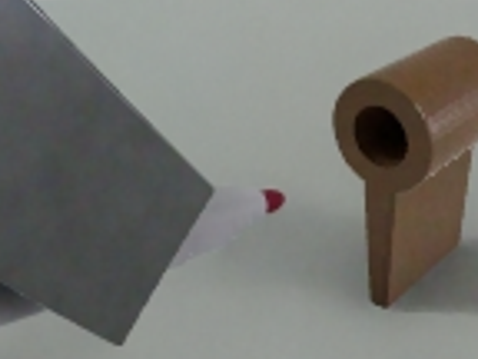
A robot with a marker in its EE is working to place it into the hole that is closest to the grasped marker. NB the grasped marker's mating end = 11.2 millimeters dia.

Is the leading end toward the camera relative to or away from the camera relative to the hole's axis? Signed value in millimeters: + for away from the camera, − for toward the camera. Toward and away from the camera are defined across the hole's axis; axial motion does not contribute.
4.6

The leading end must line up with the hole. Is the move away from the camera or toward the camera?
toward

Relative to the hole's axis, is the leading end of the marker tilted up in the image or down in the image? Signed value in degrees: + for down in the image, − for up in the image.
12

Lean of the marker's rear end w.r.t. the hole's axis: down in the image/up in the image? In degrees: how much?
12° up

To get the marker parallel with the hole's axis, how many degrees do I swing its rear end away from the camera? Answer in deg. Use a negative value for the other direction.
11

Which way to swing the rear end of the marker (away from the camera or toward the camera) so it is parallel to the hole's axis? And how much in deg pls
11° away
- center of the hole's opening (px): (380, 137)
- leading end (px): (282, 197)
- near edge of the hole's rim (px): (401, 124)
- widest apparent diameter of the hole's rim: 67 px
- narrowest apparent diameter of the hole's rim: 49 px
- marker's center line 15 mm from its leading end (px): (222, 213)
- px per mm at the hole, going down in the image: 5.2
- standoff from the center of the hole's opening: 24.4 mm
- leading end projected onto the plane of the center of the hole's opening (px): (365, 146)
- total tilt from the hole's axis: 16°
